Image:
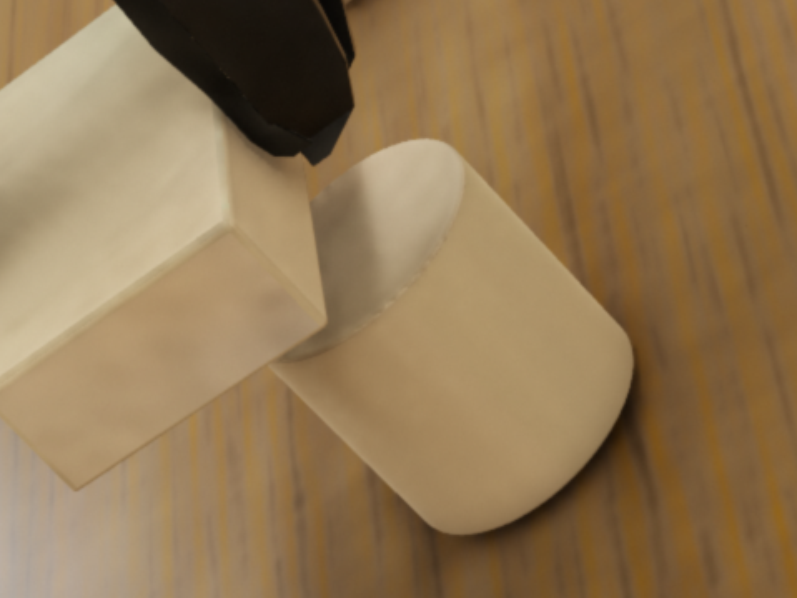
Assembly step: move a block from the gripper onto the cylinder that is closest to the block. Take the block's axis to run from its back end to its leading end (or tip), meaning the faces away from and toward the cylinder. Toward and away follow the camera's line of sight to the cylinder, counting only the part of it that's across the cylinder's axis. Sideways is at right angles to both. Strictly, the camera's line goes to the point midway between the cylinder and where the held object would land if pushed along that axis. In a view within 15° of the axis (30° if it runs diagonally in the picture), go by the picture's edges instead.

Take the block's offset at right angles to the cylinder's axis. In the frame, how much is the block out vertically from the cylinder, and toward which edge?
12.2 mm, toward the bottom edge

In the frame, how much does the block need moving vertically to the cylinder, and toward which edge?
12.2 mm, toward the top edge

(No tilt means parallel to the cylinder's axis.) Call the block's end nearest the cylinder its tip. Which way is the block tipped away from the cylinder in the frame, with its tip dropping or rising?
dropping

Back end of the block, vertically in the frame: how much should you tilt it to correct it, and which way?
3°, down

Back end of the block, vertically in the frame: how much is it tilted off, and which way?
3°, up
